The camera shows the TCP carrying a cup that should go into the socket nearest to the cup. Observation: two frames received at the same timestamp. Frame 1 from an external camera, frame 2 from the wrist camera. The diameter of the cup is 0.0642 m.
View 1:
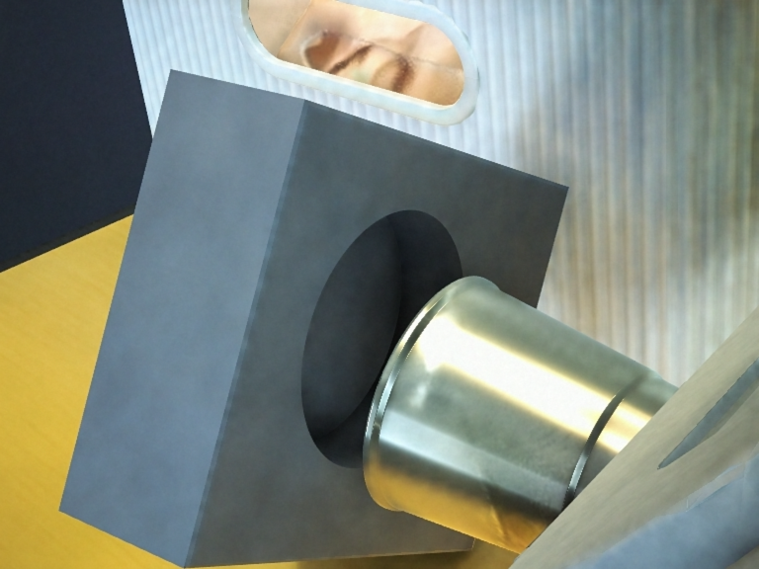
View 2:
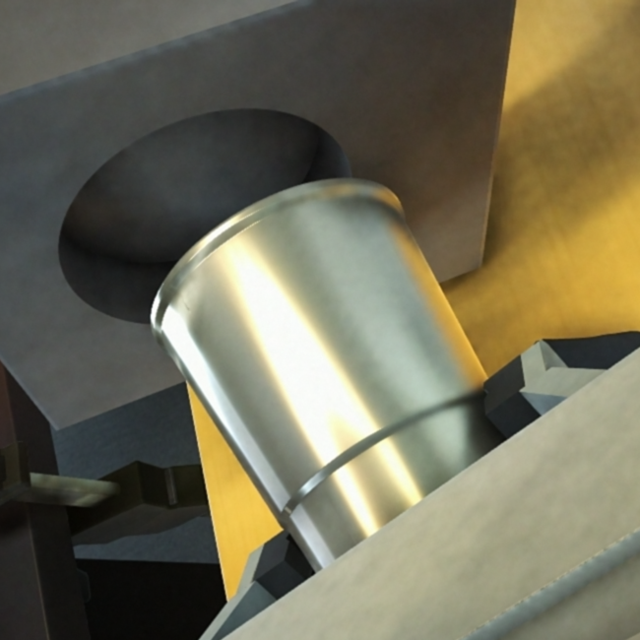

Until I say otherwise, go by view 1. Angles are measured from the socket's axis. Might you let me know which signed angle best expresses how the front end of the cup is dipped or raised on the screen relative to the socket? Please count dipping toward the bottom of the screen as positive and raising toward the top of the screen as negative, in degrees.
-5°
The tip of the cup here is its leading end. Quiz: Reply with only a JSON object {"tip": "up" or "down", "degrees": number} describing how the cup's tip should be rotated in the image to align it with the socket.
{"tip": "down", "degrees": 5}
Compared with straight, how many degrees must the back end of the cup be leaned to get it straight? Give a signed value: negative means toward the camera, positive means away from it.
-6°
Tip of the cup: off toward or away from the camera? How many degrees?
Toward, 6°
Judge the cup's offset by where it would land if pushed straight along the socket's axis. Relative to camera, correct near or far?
Near
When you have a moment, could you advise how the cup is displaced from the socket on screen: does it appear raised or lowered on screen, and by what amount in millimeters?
Lowered, 8.9 mm
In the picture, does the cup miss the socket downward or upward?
It misses downward in the picture.
